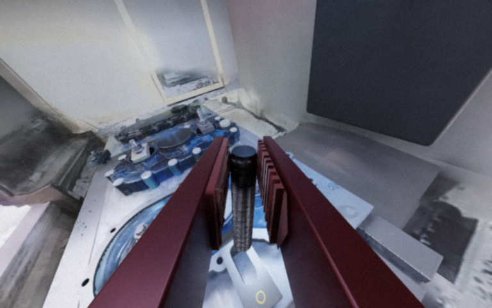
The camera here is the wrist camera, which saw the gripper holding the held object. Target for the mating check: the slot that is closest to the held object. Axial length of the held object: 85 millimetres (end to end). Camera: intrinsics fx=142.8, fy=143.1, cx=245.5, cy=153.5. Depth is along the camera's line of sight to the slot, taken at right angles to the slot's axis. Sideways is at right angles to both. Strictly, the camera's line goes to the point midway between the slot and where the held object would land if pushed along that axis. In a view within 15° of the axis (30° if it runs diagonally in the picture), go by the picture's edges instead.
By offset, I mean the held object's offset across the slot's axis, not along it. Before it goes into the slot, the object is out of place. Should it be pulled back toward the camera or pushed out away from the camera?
Pushed out
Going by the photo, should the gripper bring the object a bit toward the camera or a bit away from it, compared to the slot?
A bit away from the camera, 17.4 mm.
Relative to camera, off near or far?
Near
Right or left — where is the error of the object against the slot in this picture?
Right
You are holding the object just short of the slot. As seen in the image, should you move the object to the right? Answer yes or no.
No
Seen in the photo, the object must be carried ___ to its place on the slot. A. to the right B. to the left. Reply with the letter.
B
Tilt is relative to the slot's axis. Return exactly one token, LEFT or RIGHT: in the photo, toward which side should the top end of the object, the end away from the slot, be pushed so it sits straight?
LEFT
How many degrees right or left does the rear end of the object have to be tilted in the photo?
13° left.
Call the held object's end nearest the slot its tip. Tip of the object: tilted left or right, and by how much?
Left by 13°
